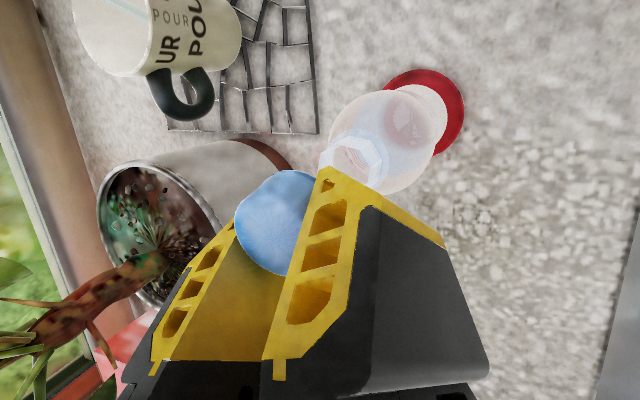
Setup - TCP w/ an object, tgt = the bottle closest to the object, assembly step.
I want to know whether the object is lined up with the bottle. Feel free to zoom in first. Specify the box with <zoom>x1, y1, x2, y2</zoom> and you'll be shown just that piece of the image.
<zoom>220, 90, 400, 270</zoom>
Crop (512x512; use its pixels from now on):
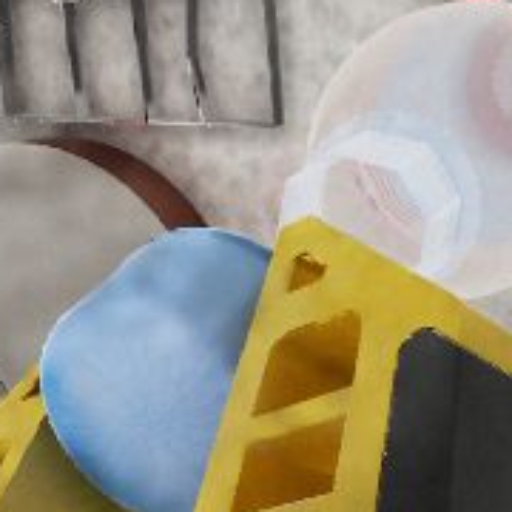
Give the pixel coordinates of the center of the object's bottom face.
(227, 342)
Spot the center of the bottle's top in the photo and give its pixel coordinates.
(353, 232)
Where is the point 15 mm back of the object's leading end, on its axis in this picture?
(168, 407)
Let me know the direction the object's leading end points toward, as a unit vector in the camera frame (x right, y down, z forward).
[0.40, -0.47, 0.79]
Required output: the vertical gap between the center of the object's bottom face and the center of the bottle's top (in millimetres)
35.0 mm
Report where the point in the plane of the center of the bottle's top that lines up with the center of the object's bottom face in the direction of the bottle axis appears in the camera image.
(326, 264)
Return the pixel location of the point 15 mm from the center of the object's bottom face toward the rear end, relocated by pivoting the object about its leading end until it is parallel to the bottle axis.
(168, 389)
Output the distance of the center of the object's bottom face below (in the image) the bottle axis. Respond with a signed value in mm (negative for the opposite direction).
5.7
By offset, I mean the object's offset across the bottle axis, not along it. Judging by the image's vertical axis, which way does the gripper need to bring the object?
Up
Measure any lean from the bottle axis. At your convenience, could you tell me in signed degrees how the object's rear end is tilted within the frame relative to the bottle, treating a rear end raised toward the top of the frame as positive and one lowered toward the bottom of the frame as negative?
-9°
